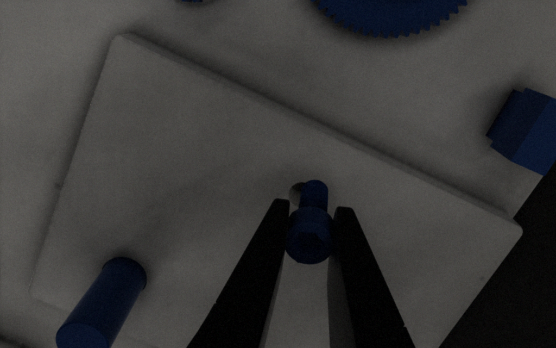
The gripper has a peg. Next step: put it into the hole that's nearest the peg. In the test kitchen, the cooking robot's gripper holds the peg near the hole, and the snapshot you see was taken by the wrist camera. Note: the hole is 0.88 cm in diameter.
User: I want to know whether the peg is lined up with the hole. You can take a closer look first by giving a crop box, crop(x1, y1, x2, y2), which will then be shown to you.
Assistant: crop(210, 70, 380, 240)
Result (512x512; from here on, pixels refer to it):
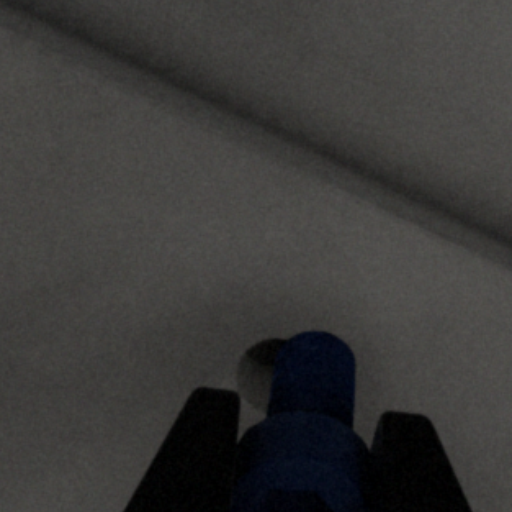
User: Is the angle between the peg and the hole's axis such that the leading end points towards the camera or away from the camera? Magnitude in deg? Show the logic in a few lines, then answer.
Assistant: If it were straight, the peg would be seen about 22° from end-on
It's seen about 27° from end-on
Its back end leans 27 - 22 = 5° away from the camera, so its leading end points towards the camera
Answer: towards, 5°
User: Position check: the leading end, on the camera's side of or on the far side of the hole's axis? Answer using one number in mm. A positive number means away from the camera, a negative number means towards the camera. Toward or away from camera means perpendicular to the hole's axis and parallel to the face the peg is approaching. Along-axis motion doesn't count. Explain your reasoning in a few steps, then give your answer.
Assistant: Leading end at (315, 364), hole at (276, 376)
Gap along the axis ≈ 16.3 mm
Pushed straight in, it lands at (309, 309)
Its miss has a component of 65.0 px towards the camera
Scale that way ≈ 8.34 px/mm
Offset = 65.0 / 8.34 = 7.8 mm
Answer: -7.8
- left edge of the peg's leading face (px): (274, 365)
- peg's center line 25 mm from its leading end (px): (300, 498)
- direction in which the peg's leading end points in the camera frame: [0.12, -0.42, 0.90]
